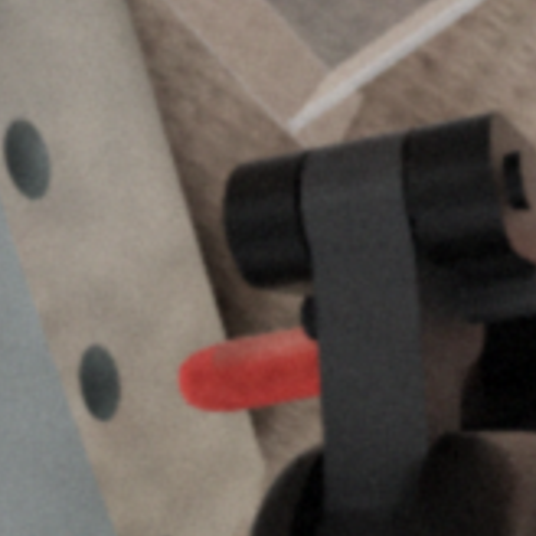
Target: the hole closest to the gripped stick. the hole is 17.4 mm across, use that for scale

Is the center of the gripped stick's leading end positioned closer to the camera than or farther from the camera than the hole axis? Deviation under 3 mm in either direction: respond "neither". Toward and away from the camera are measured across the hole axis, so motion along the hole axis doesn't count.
neither
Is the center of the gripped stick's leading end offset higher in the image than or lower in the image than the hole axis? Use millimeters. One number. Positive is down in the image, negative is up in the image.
2.5
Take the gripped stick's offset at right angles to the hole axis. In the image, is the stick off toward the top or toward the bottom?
Bottom
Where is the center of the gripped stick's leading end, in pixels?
[187, 383]
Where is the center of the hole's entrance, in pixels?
[100, 382]
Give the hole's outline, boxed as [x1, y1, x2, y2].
[79, 343, 120, 422]
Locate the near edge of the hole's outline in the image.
[79, 385]
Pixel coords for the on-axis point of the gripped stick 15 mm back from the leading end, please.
[253, 373]
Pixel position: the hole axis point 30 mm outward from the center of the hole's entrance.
[225, 366]
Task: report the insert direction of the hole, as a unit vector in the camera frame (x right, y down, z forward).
[-0.90, 0.22, 0.37]
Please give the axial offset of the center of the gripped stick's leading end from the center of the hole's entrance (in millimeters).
20.2
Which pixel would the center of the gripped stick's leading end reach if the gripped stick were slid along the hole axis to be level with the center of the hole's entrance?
[105, 393]
